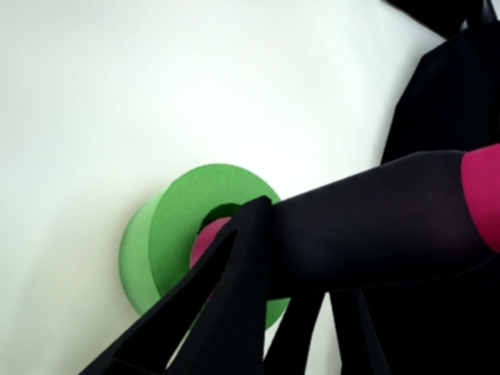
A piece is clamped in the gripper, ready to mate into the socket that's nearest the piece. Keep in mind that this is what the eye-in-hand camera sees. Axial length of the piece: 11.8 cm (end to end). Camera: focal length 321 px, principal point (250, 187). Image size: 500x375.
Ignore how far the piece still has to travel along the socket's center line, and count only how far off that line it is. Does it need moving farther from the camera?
Yes.
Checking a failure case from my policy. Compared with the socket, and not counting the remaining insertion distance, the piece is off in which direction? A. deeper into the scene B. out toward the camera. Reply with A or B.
B
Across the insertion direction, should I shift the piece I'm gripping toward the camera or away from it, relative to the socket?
I should shift it away from the camera.
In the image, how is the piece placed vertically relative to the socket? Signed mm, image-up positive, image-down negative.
-7 mm
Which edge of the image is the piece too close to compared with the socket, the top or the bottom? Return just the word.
bottom
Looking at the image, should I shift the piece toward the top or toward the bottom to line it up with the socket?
Shift it toward the top of the image.
